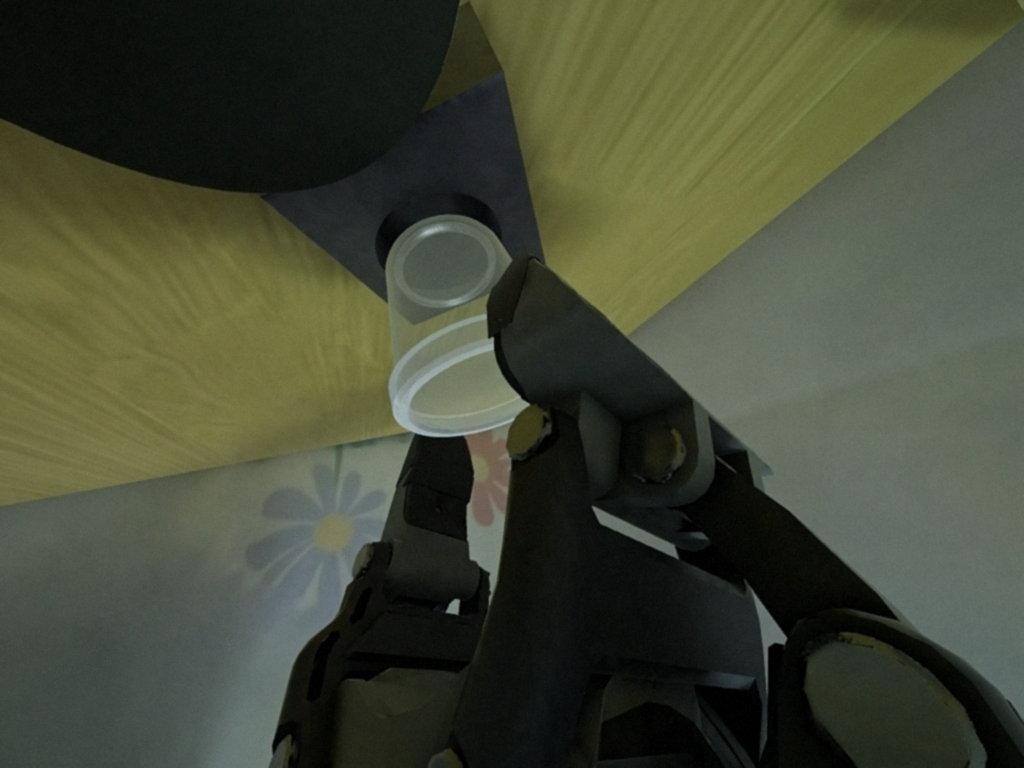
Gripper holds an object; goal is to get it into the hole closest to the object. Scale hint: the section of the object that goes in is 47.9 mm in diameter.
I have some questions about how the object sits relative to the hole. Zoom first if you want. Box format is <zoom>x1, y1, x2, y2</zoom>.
<zoom>250, 150, 590, 490</zoom>
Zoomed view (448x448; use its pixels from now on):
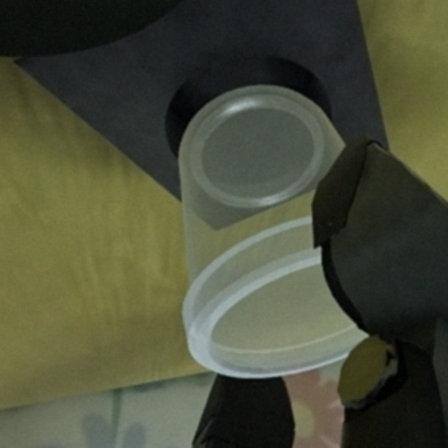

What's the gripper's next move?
Swing the object's tail end 2° to the left and 7° away from the viewer, pivoting on its leading end. Then slide it straight in.
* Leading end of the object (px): (258, 153)
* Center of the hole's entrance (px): (253, 130)
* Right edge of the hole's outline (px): (331, 110)
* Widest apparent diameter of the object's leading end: 153 px
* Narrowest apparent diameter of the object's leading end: 123 px
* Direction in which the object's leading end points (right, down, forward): [-0.33, -0.84, 0.43]
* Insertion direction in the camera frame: [-0.29, -0.90, 0.32]
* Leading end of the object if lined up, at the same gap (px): (259, 153)
